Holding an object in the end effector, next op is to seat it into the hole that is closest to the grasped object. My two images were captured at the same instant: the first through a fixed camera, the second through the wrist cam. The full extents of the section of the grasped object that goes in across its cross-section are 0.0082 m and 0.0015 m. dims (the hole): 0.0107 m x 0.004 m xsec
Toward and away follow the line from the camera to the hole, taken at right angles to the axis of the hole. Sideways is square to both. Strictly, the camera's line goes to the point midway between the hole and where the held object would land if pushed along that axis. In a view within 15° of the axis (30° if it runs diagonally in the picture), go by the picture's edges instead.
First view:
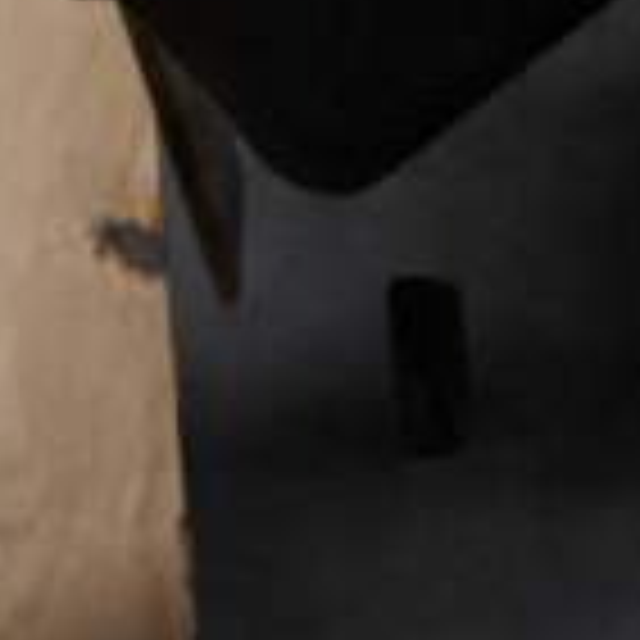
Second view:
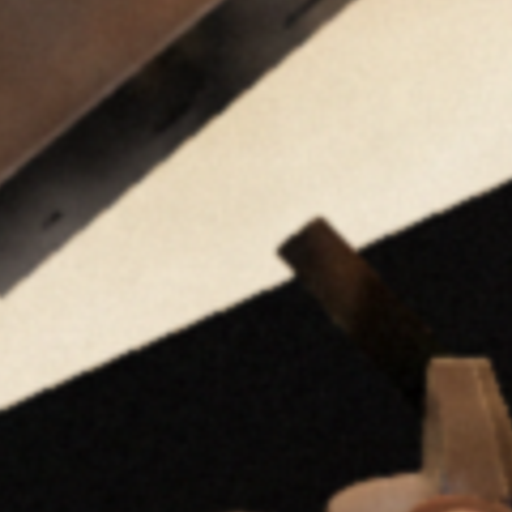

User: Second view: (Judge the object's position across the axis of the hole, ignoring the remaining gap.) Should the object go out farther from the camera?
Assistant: No
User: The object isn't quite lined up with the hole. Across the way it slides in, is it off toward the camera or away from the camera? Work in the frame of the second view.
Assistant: away
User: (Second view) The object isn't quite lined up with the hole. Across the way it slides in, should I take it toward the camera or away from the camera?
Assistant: toward
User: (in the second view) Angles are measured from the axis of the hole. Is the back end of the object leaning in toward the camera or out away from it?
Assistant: toward
